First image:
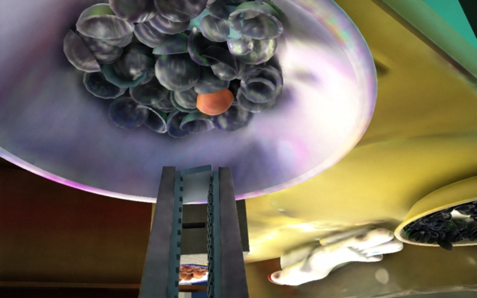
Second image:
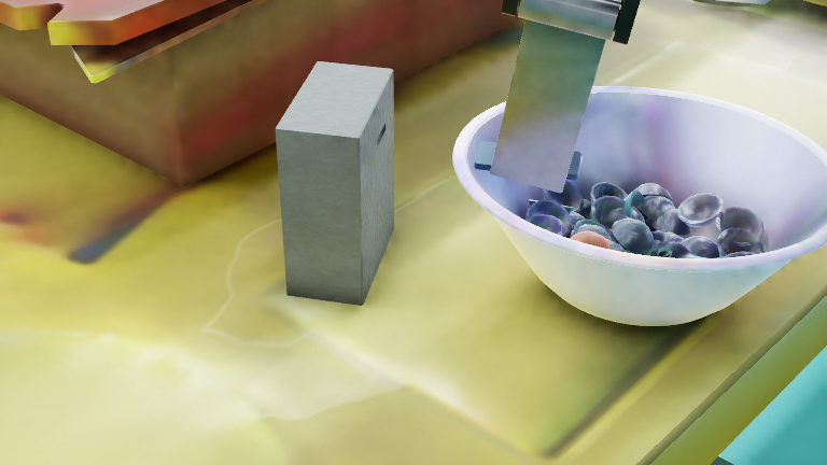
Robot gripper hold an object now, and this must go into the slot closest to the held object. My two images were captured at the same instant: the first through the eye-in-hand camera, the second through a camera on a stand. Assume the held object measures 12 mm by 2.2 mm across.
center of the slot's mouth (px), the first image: (193, 225)
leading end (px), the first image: (194, 199)
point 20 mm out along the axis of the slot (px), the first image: (194, 214)
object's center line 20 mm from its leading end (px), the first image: (196, 183)
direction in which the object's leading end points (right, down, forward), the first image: [-0.14, 0.45, 0.88]
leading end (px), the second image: (475, 154)
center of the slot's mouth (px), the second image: (381, 134)
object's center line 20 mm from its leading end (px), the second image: (536, 160)
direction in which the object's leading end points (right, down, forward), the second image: [-0.97, -0.12, 0.20]
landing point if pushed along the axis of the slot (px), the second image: (381, 143)
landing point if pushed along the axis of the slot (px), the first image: (194, 219)

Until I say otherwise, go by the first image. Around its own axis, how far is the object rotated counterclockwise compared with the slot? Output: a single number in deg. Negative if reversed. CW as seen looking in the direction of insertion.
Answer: 11

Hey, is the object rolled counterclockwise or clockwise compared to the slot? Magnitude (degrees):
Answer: 11° counterclockwise

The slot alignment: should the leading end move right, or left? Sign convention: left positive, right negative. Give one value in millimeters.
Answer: 0

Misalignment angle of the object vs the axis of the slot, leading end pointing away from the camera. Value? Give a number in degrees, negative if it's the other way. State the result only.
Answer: 1

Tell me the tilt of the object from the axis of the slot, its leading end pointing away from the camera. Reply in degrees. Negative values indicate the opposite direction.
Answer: 1

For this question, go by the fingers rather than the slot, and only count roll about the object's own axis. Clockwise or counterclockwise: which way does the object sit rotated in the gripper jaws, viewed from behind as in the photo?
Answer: Counterclockwise

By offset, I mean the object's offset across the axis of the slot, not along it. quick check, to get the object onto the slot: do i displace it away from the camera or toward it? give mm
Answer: toward the camera, 3 mm

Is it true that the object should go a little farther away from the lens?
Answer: No
